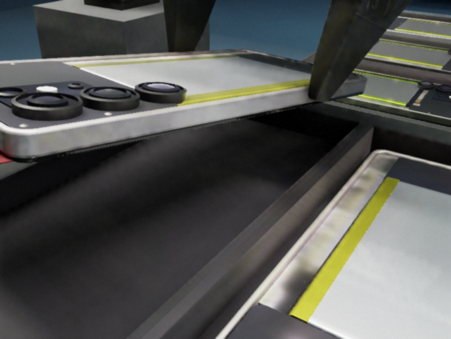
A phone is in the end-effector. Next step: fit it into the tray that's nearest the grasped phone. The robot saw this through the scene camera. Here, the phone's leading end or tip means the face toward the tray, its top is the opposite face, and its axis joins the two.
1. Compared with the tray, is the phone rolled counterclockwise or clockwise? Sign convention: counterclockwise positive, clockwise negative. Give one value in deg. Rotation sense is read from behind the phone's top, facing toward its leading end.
-9.6

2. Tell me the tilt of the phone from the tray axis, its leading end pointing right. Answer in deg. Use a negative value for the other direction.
-6.0

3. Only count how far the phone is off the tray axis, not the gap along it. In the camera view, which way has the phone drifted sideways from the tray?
To the right

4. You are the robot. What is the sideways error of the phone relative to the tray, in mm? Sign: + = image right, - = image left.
+5.2 mm

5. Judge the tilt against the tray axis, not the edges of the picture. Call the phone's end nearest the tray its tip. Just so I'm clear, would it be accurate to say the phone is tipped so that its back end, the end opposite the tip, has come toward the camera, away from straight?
No

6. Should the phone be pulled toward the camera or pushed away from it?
pulled

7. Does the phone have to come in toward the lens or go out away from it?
in
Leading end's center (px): (174, 92)
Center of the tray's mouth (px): (165, 169)
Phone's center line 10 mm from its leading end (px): (176, 66)
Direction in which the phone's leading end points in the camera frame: [-0.10, 0.92, 0.37]
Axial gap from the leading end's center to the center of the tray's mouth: 26.2 mm
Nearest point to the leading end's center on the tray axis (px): (161, 106)
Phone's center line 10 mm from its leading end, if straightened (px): (173, 67)
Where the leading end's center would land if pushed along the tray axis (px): (177, 153)
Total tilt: 8.7 degrees
